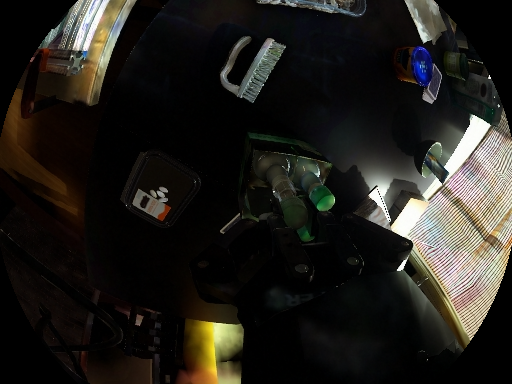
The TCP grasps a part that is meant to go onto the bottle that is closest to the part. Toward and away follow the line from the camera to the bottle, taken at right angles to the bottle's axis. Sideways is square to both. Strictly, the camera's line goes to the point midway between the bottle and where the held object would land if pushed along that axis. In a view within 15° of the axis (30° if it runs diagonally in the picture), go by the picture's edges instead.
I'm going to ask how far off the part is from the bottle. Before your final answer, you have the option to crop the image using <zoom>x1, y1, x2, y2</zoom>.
<zoom>220, 160, 320, 260</zoom>
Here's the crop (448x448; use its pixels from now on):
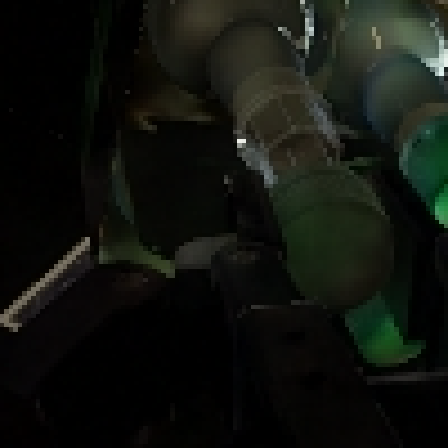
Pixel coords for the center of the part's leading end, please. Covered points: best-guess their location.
x=316, y=216
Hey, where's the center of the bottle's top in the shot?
x=301, y=162
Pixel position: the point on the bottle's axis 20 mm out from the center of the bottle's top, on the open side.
x=328, y=219
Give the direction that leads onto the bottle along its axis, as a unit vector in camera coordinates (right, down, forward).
[-0.16, -0.57, 0.80]
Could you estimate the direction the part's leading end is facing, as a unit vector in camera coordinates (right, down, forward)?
[-0.01, -0.34, 0.94]
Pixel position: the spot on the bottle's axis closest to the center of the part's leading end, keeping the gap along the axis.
x=325, y=212
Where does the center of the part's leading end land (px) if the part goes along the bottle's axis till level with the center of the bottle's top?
x=292, y=166
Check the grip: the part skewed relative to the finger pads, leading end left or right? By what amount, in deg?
0 degrees
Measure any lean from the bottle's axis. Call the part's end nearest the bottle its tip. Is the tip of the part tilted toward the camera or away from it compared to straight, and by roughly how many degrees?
Away from the camera, 18°
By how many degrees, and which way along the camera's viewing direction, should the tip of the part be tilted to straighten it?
18° toward the camera
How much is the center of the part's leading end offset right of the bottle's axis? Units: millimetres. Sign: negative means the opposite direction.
-2.1
